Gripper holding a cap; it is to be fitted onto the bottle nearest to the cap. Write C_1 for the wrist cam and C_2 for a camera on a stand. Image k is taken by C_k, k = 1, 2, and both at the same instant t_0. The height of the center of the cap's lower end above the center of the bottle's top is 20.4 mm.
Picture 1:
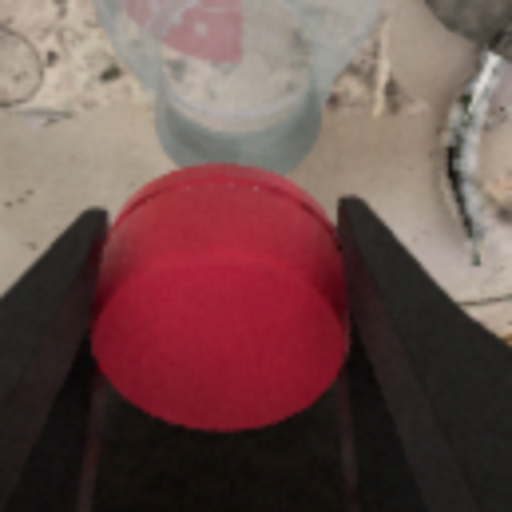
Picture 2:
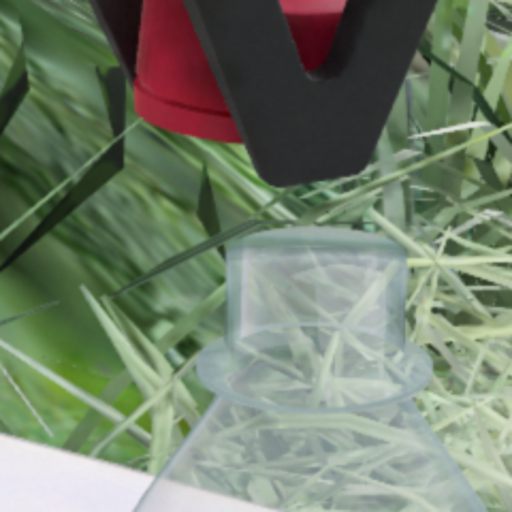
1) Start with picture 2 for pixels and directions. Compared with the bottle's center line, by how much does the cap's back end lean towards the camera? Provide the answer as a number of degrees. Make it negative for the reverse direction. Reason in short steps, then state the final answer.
If it were straight, the cap would be seen about 73° from end-on
It's seen about 76° from end-on
Its back end leans 76 - 73 = 3° farther from the camera, so its leading end points closer to the camera
Final answer: -3
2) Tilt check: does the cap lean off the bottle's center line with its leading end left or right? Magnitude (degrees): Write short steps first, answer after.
Leading end at [250, 116]
10 mm back along its center line: [257, 44]
If it were straight, that would be at [251, 45]
The difference has a component of 5.5 px right
At about 7.43 px/mm, that's 5.5 / 7.43 = 0.7 mm
Its back end leans asin(0.7 / 10) = 4° that way, so its leading end points left
Final answer: 4° left
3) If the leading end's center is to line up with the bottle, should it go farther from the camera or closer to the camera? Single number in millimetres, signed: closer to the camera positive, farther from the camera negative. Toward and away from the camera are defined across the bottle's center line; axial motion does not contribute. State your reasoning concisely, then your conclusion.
Picture 2: leading end at [250, 116], bottle at [316, 255]
Picture 1: leading end at [222, 261], bottle at [237, 121]
Let g be the gap along the axis, d the offset away from picture 2's camera, and s the offset to the right in picture 2
s ≈ -9.2 mm
In picture 2 it looks 18.6 mm out along the axis: 0.95 g + 0.32 d = 18.6
In picture 1 it looks -2.1 mm across the axis (right is positive): -0.91 d + 0.42 s = -2.1
Solving: g = 20.2 mm, d = -1.9 mm
Final answer: -1.9
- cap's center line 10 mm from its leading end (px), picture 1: [220, 310]
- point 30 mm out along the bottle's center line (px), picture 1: [238, 261]
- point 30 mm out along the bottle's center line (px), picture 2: [319, 45]
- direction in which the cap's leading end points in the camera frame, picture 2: [-0.10, 0.96, 0.25]
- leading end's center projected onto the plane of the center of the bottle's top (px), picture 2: [249, 258]
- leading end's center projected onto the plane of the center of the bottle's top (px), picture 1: [224, 170]
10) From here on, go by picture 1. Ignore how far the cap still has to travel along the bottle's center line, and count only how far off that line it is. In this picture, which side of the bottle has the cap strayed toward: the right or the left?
It has strayed toward the left.
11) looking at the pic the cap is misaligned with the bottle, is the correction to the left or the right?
to the right
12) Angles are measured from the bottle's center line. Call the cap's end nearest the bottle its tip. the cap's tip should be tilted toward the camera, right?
yes
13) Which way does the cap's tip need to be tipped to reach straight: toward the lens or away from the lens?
Toward the lens, by 5°.
